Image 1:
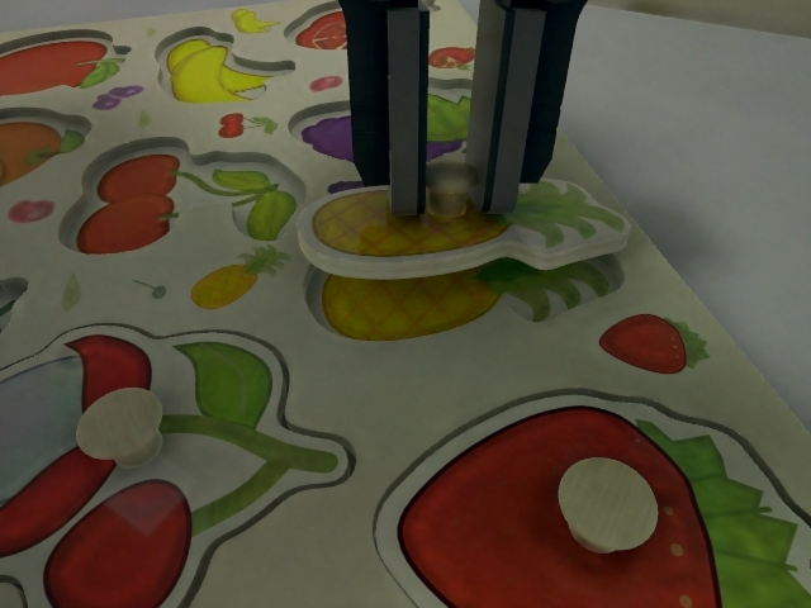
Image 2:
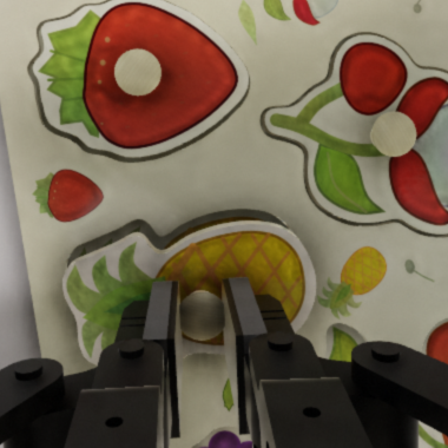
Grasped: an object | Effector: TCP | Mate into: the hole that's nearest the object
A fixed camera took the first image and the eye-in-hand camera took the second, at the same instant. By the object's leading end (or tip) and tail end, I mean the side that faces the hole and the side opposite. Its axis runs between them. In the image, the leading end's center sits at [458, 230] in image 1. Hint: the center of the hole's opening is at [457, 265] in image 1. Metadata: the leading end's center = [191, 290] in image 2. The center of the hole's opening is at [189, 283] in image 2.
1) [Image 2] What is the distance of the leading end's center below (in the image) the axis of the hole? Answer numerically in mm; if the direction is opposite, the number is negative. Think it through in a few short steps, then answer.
Leading end at [191, 290], hole at [189, 283]
Gap along the axis ≈ 9.7 mm
Pushed straight in, it lands at [189, 284]
Its miss has a component of 0.6 px down in the image
Scale that way ≈ 3.43 px/mm
Offset = 0.6 / 3.43 = 0.2 mm
Final answer: +0.2
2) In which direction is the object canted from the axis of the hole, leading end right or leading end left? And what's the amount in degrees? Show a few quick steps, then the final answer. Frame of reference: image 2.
Leading end at [191, 290]
10 mm back along its center line: [192, 304]
If it were straight, that would be at [194, 297]
The difference has a component of 2.1 px left
At about 3.84 px/mm, that's 2.1 / 3.84 = 0.5 mm
Its tail end leans asin(0.5 / 10) = 3° that way, so its leading end points right
Final answer: Right, 3°
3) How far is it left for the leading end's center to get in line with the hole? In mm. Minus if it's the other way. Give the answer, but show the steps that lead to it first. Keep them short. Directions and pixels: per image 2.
Leading end at [191, 290], hole at [189, 283]
Gap along the axis ≈ 9.7 mm
Pushed straight in, it lands at [189, 284]
Its miss has a component of 0.1 px right
Scale that way ≈ 3.4 px/mm
Offset = 0.1 / 3.4 = 0.0 mm
Final answer: 0.0
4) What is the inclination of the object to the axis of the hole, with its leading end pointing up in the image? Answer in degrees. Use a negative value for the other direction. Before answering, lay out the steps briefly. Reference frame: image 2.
Leading end at [191, 290]
10 mm back along its center line: [192, 304]
If it were straight, that would be at [194, 297]
The difference has a component of 7.7 px down in the image
At about 3.88 px/mm, that's 7.7 / 3.88 = 2.0 mm
Its tail end leans asin(2.0 / 10) = 12° that way, so its leading end points up in the image
Final answer: +12
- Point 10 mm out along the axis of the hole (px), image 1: [458, 230]
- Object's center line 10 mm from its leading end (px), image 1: [461, 186]
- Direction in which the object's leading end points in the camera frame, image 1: [-0.01, 0.83, 0.56]
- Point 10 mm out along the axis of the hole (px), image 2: [191, 289]
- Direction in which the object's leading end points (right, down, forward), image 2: [-0.01, -0.17, 0.99]
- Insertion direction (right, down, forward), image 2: [-0.07, 0.03, 1.00]
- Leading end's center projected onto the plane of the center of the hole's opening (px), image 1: [457, 265]
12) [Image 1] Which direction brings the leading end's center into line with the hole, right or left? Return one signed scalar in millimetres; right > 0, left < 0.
0.0
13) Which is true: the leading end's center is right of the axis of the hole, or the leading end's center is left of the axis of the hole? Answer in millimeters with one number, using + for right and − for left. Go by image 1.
0.0
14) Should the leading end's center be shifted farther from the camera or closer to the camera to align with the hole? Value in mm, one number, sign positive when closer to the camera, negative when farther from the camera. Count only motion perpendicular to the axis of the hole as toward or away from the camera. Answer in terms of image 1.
+0.2
